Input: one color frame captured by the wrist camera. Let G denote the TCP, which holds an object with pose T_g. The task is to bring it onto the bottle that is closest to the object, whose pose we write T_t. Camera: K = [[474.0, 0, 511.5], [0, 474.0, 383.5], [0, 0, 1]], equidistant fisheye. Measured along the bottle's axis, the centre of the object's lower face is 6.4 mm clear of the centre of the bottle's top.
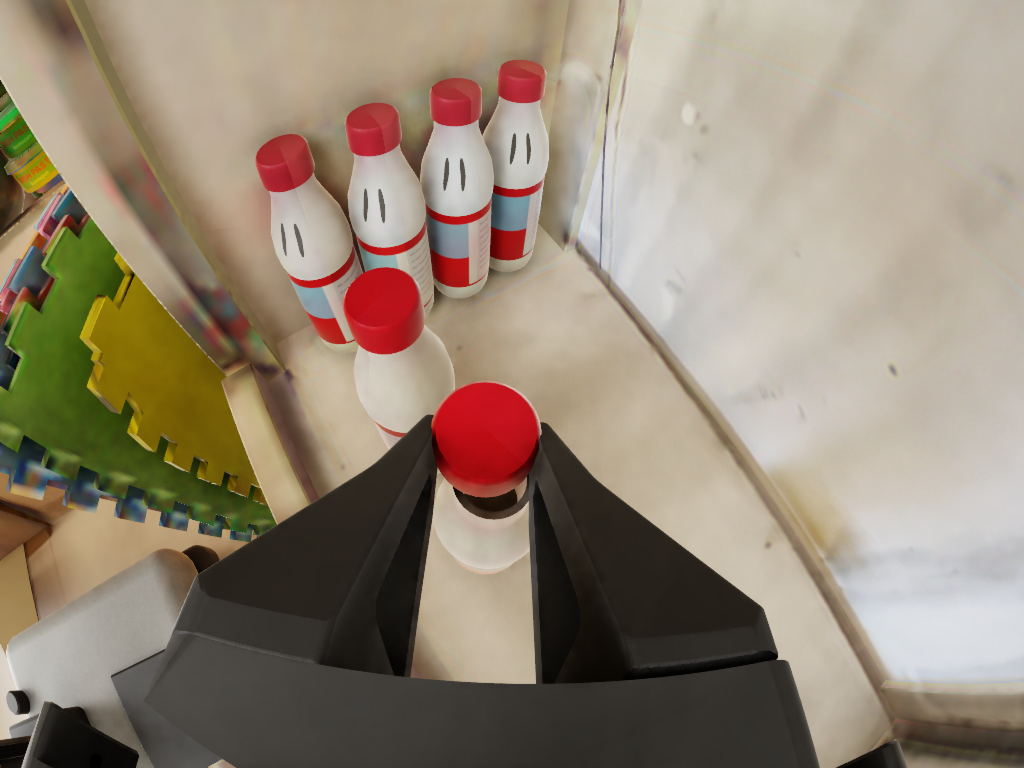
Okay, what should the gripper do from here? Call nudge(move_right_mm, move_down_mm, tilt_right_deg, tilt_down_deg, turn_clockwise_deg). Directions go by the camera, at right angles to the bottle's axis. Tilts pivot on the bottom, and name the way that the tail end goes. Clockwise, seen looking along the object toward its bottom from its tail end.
nudge(2.4, 6.4, 0, -1, 0)

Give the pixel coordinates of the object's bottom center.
(484, 447)

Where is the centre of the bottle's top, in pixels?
(493, 478)

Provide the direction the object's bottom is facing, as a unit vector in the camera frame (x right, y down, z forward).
[-0.08, 0.40, 0.91]

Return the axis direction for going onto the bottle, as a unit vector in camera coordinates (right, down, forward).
[-0.07, 0.42, 0.91]

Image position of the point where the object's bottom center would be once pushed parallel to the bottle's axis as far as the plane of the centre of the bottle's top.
(484, 454)
